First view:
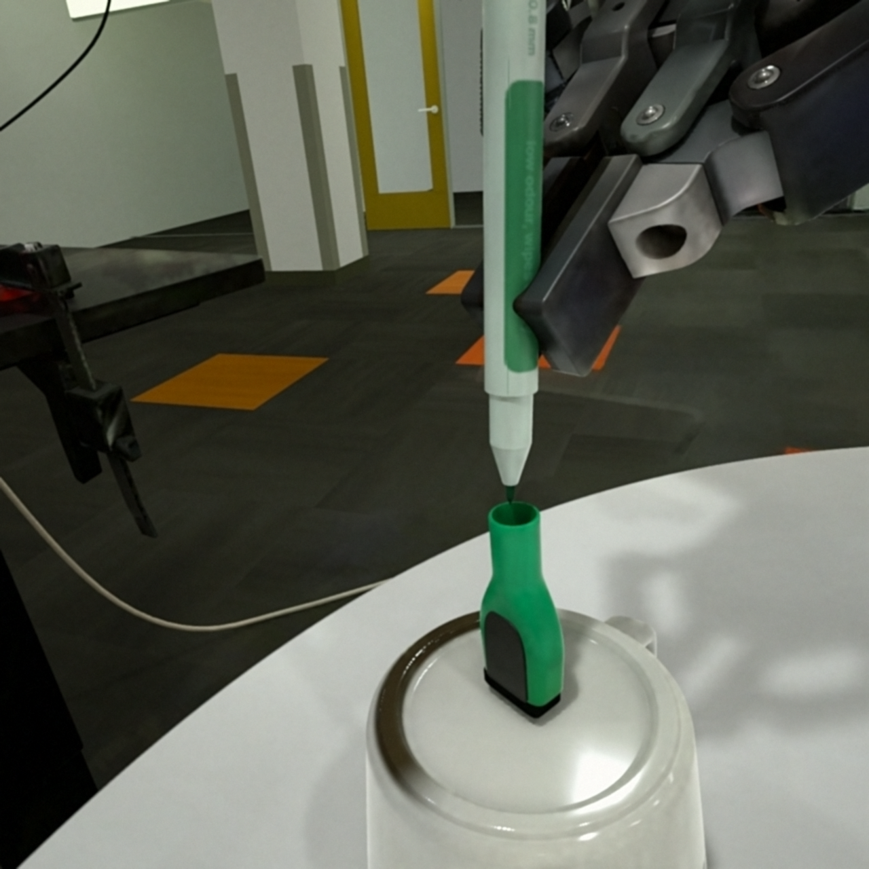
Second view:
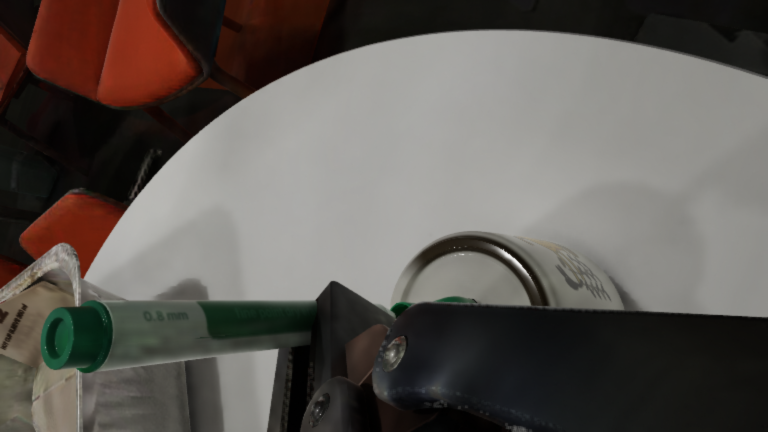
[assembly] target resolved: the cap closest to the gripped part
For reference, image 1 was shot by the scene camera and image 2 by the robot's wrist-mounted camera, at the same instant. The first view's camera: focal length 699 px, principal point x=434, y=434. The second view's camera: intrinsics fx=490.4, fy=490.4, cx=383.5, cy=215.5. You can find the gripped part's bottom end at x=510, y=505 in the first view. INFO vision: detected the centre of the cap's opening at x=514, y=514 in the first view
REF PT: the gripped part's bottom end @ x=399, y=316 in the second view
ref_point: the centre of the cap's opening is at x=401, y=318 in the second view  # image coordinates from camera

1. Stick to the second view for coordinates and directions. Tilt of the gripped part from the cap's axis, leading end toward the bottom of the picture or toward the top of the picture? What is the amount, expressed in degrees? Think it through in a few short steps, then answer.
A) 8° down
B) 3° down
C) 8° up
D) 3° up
Leading end at x=399, y=316
50 mm back along its center line: x=294, y=323
If it were straight, that would be at x=282, y=309
The difference has a component of 12.7 px toward the bottom of the picture
At about 4.48 px/mm, that's 12.7 / 4.48 = 2.8 mm
Its tail end leans asin(2.8 / 50) = 3° that way, so its leading end points toward the top of the picture
Answer: D

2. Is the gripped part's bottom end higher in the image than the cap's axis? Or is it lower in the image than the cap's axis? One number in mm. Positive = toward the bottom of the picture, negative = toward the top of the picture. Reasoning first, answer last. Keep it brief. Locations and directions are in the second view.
Leading end at x=399, y=316, cap at x=401, y=318
Gap along the axis ≈ 1.9 mm
Pushed straight in, it lands at x=402, y=316
Its miss has a component of 2.4 px toward the top of the picture
Scale that way ≈ 3.23 px/mm
Offset = 2.4 / 3.23 = 0.7 mm
Answer: -0.7

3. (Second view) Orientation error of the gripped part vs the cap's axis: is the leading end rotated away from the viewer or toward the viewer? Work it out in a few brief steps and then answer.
If it were straight, the gripped part would be seen about 33° from end-on
It's seen about 28° from end-on
Its tail end leans 33 - 28 = 5° toward the viewer, so its leading end points away from the viewer
Answer: Away

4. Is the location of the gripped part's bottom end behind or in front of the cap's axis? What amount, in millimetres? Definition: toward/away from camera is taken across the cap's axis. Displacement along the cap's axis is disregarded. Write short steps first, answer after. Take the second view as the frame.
The second view: leading end at x=399, y=316, cap at x=401, y=318
The first view: leading end at x=510, y=505, cap at x=514, y=514
Let g be the gap along the axis, d the offset away from the second view's camera, and s the offset downward in the second view
s ≈ -0.7 mm
In the second view it looks 0.6 mm out along the axis: 0.54 g + 0.84 d = 0.6
In the first view it looks 1.9 mm out along the axis: 0.86 g - 0.51 d = 1.9
Solving: g = 1.9 mm, d = -0.5 mm
Answer: In front, 0.5 mm
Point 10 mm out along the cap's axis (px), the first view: x=511, y=471
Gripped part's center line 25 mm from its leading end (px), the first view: x=511, y=389
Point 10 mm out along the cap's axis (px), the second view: x=383, y=318
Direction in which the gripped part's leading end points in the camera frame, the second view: [0.50, 0.14, 0.85]
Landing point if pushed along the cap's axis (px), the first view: x=510, y=512
